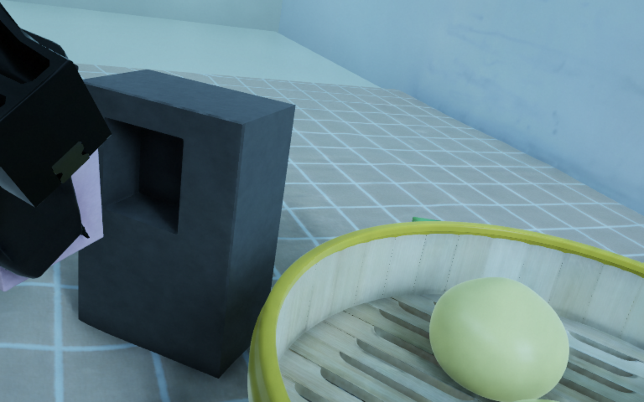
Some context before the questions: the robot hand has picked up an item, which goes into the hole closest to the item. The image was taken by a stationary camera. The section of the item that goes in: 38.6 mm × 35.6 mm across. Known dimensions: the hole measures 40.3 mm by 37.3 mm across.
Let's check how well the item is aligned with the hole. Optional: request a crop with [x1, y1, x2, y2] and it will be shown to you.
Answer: [0, 0, 340, 340]
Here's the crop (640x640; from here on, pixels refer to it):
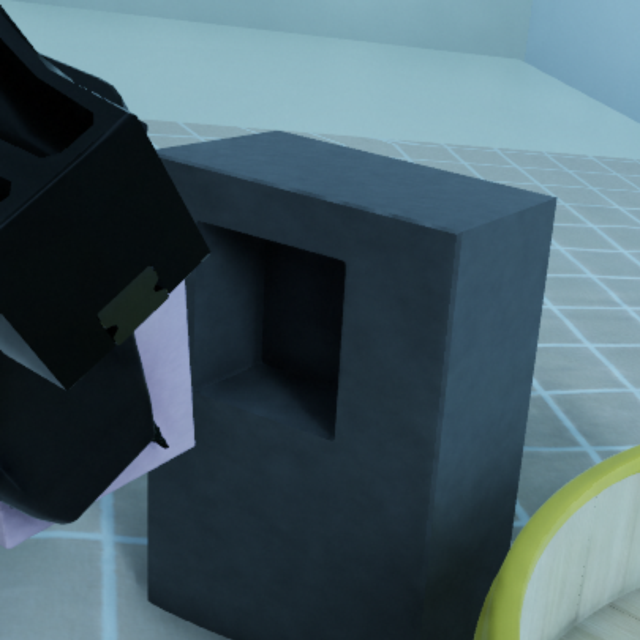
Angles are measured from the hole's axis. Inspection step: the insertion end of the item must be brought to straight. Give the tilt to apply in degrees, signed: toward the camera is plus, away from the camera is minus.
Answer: -10°
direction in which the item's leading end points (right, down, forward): [0.50, -0.38, 0.78]
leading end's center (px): [122, 322]
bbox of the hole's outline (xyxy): [193, 219, 346, 441]
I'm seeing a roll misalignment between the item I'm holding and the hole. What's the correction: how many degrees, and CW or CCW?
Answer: 4° CCW
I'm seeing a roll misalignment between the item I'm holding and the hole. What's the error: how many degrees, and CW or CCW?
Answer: 4° CW
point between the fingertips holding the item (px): [33, 417]
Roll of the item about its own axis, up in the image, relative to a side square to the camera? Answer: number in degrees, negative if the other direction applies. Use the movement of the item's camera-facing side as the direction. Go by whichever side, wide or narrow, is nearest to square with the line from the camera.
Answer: -35
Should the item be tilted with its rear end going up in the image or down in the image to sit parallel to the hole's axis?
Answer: up
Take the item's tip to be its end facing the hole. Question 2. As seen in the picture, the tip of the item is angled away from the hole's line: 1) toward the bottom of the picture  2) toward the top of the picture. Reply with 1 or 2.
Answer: 2
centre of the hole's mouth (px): [265, 331]
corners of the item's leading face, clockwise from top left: [46, 194], [189, 259], [197, 446], [65, 376]
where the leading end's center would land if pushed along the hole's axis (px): [251, 280]
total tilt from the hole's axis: 10 degrees
